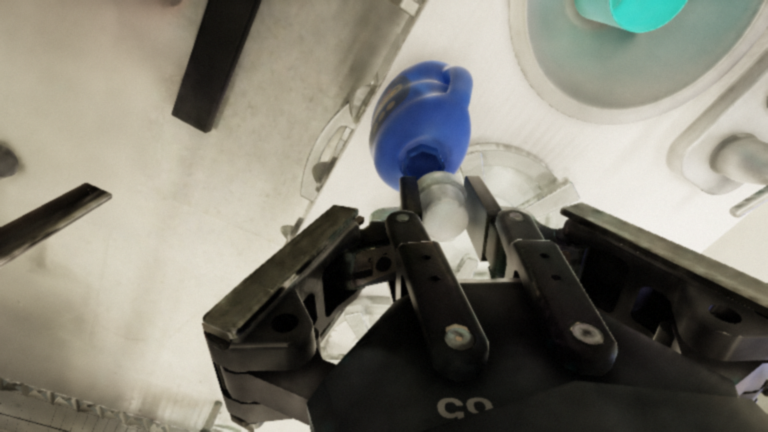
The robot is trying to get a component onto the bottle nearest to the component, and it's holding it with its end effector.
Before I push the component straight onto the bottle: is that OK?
Not yet. Tilt the component's tail end 2° left and 3° toward the camera, pivoting on its leading end. Shift the component 4.1 mm left and 12.0 mm toward the camera. Then slide it straight on.
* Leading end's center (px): (437,194)
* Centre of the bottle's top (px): (423,169)
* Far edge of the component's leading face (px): (441,216)
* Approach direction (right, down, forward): [0.03, -0.48, 0.88]
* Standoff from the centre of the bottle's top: 4.6 mm
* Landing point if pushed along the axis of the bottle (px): (436,190)
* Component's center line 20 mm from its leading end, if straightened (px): (442,215)
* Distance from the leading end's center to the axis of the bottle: 12.6 mm
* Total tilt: 4°
